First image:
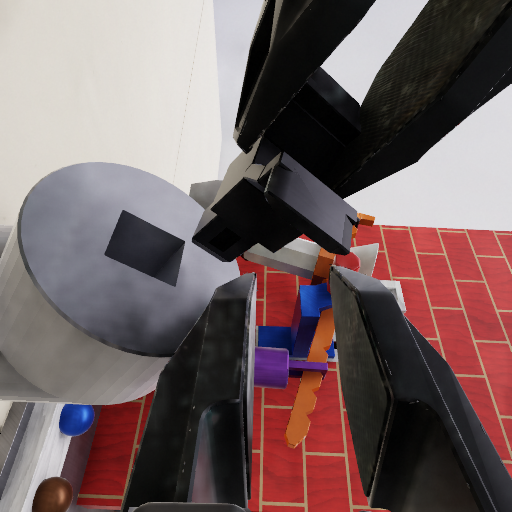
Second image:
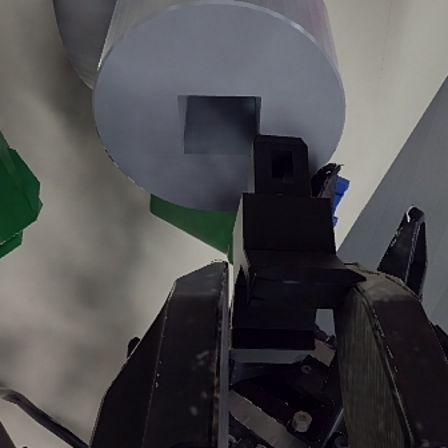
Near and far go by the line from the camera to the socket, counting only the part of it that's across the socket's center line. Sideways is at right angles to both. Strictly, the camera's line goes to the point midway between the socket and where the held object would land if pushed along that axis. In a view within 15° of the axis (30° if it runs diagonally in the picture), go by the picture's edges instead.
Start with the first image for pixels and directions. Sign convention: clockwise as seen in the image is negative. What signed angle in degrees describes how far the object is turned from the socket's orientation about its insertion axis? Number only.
-6
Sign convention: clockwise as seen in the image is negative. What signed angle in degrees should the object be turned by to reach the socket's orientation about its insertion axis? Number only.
6
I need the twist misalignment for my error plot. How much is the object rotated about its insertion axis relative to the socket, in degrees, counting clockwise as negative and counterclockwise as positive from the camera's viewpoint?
-6°
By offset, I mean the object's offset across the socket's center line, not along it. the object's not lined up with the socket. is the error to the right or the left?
to the right
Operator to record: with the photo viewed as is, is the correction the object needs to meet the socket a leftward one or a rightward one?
Leftward
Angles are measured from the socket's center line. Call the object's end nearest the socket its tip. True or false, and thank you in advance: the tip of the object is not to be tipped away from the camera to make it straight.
True
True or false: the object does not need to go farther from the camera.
True
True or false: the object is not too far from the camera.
False
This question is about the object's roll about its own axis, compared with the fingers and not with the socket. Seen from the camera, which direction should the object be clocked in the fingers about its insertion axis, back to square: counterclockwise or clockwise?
counterclockwise
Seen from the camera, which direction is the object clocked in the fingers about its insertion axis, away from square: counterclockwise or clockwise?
clockwise
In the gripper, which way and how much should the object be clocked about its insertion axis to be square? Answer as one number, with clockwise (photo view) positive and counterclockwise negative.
-7°
